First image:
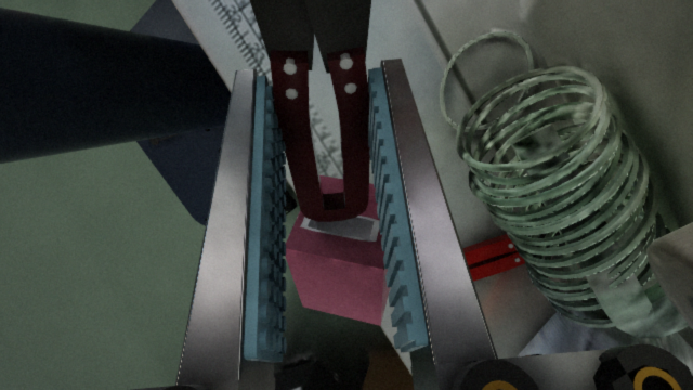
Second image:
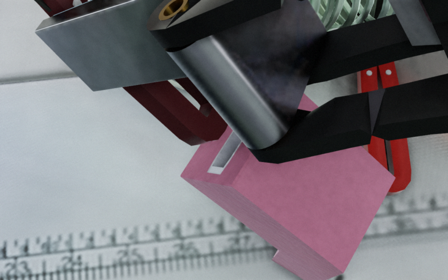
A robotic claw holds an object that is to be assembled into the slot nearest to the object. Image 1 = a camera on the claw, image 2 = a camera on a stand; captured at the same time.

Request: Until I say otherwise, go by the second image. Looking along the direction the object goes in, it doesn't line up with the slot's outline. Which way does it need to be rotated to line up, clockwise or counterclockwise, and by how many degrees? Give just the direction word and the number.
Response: clockwise 20

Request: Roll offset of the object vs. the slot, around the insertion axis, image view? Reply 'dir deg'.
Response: ccw 20

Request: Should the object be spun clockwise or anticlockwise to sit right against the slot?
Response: clockwise

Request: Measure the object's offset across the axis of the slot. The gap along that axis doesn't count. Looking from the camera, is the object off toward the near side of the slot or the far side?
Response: Near side

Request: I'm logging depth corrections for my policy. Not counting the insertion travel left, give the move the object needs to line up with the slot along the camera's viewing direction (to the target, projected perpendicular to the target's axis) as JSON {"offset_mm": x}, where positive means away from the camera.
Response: {"offset_mm": 0.7}

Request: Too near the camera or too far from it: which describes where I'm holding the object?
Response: Too near the camera.

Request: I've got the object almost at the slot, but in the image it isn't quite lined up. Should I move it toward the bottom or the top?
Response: top

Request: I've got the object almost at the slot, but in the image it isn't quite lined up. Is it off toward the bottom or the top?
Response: bottom

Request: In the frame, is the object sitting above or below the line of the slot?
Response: Below

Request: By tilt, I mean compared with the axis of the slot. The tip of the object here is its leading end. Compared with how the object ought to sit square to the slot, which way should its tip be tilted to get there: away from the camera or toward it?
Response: Toward it

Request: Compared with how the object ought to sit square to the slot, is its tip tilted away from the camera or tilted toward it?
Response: Away from the camera

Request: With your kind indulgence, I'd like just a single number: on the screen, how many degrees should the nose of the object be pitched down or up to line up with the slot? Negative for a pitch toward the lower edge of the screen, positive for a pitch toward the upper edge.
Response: +4°

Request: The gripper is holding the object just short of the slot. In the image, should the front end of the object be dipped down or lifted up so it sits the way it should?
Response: up

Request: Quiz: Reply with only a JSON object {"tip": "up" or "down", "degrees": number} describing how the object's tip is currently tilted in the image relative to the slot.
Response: {"tip": "down", "degrees": 4}
